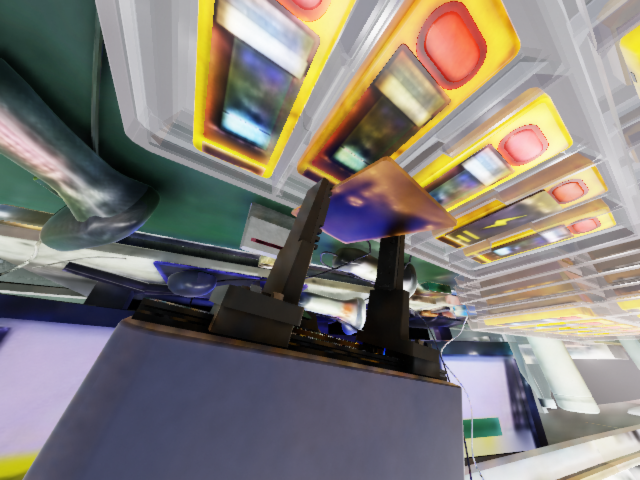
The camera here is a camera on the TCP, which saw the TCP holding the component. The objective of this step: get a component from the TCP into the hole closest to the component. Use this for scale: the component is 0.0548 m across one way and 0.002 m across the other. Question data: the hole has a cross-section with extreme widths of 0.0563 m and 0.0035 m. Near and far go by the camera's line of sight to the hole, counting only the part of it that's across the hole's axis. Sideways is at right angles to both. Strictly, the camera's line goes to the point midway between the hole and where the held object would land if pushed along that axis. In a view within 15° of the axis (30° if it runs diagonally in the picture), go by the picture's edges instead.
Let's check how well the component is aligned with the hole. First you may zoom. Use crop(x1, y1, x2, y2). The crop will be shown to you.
crop(220, 70, 480, 330)
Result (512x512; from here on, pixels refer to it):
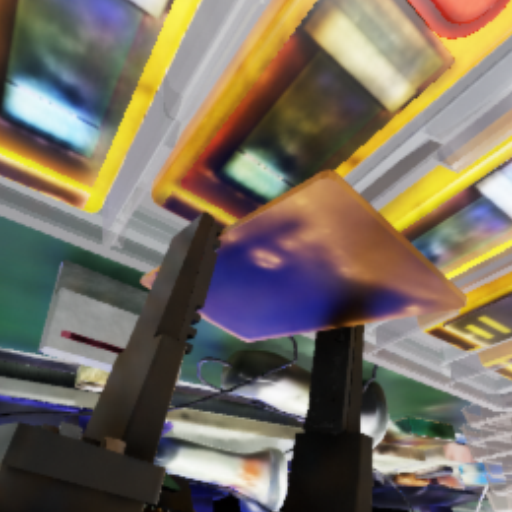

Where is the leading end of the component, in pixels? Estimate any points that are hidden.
(197, 312)

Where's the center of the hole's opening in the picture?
(118, 350)

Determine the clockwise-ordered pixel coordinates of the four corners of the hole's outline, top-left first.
(71, 332), (161, 360), (160, 366), (69, 338)

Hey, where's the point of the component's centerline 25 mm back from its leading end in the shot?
(234, 300)

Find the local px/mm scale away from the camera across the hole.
1.6

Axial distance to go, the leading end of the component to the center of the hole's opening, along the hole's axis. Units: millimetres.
Hard to tell from this far: about 66 to 90 mm. A closer look would help.

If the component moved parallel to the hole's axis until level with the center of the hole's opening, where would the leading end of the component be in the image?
(118, 349)

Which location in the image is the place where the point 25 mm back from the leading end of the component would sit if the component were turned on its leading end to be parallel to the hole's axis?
(235, 294)

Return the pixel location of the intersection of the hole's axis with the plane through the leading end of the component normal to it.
(196, 314)

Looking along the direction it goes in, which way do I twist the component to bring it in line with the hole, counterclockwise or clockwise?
Twist it 7° counterclockwise.

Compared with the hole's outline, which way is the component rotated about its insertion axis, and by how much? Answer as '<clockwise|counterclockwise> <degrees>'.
clockwise 7

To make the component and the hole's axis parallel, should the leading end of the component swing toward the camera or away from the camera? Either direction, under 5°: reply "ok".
ok

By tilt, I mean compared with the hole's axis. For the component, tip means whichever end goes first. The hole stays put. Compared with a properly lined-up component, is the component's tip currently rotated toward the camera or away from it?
The tip is rotated 4° away from the camera.

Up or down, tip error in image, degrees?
Up 4°

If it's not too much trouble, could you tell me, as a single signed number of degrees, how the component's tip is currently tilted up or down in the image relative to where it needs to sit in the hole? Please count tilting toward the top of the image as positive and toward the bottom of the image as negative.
+4°
